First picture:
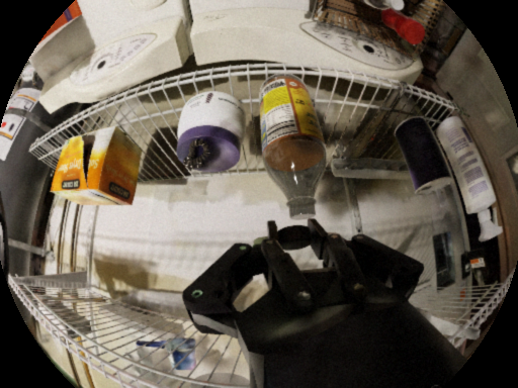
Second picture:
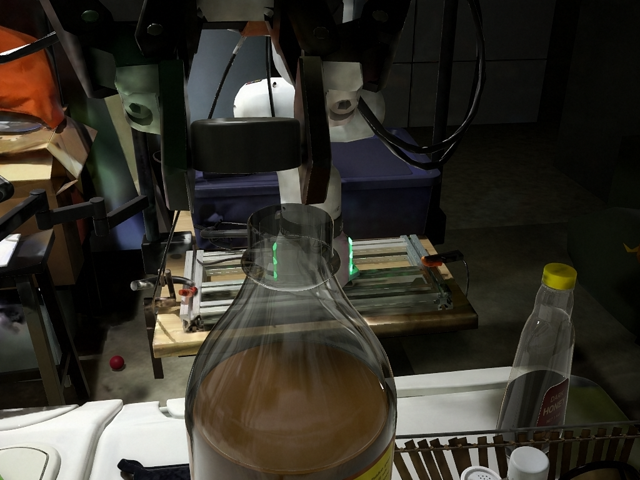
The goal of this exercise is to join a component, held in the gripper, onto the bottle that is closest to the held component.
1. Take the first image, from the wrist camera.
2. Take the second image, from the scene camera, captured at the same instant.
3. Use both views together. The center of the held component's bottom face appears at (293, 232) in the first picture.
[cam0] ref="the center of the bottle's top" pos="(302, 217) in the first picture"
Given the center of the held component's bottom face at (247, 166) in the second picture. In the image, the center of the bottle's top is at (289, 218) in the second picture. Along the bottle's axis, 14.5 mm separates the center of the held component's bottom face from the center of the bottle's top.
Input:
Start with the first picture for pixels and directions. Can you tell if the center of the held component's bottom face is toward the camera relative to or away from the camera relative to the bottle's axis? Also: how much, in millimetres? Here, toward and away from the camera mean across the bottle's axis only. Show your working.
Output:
The first picture: leading end at (293, 232), bottle at (302, 217)
The second picture: leading end at (247, 166), bottle at (289, 218)
Let g be the gap along the axis, d the offset away from the first picture's camera, and s the offset to the right in the first picture
s ≈ -9.7 mm
In the first picture it looks 12.3 mm out along the axis: 0.97 g + 0.24 d + 0.01 s = 12.3
In the second picture it looks 14.7 mm out along the axis: 0.91 g - 0.39 d + 0.13 s = 14.7
Solving: g = 14.5 mm, d = -7.0 mm
So: Toward, 7.0 mm
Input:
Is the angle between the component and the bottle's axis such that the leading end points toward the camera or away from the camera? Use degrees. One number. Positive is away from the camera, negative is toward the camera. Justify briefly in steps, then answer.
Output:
If it were straight, the component would be seen about 81° from end-on
It's seen about 69° from end-on
Its rear end leans 81 - 69 = 12° toward the camera, so its leading end points away from the camera
So: 12
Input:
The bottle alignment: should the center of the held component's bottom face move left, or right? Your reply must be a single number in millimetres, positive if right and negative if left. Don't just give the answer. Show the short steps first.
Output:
Leading end at (293, 232), bottle at (302, 217)
Gap along the axis ≈ 14.5 mm
Pushed straight on, it lands at (292, 216)
Its miss has a component of 10.5 px left
Scale that way ≈ 1.08 px/mm
Offset = 10.5 / 1.08 = 9.7 mm
So: 9.7
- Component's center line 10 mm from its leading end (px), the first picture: (294, 242)
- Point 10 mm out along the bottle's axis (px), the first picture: (303, 227)
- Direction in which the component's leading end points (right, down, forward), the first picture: [-0.04, -0.83, 0.56]
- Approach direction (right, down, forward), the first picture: [-0.02, -0.93, 0.37]
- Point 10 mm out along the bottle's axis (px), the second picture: (289, 185)
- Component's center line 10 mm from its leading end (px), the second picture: (245, 129)
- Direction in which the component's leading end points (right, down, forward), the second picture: [0.02, 0.97, 0.24]
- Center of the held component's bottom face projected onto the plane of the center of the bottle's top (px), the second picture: (250, 214)
